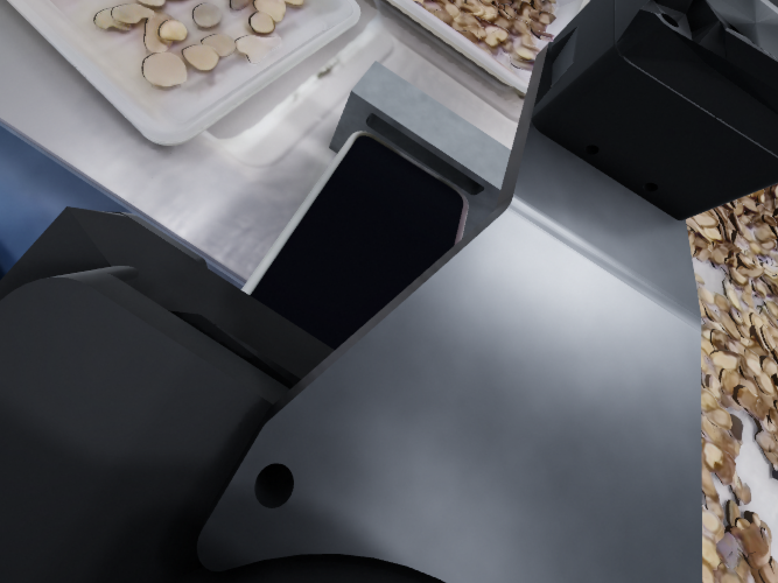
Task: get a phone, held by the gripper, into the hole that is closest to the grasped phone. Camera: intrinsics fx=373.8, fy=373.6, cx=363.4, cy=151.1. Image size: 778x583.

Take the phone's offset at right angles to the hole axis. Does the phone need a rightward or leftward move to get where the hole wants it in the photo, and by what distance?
Rightward, 3.2 mm
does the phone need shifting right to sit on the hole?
yes
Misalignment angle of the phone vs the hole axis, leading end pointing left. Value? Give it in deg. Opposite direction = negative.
4.7
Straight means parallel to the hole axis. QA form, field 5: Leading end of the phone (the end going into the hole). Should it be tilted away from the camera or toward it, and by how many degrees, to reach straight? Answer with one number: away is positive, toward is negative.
-17.3°
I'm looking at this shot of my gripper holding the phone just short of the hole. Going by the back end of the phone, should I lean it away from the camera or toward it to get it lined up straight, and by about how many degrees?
Away from the camera, 17.3°
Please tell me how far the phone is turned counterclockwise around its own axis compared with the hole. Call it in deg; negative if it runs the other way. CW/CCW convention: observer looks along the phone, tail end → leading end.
-0.5
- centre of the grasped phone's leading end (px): [411, 165]
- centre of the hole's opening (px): [423, 155]
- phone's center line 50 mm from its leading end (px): [385, 224]
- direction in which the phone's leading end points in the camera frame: [0.35, -0.57, 0.74]
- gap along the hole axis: 10.8 mm
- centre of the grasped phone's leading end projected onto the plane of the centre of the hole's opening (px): [418, 152]
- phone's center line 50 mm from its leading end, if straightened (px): [371, 232]
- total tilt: 17.9°
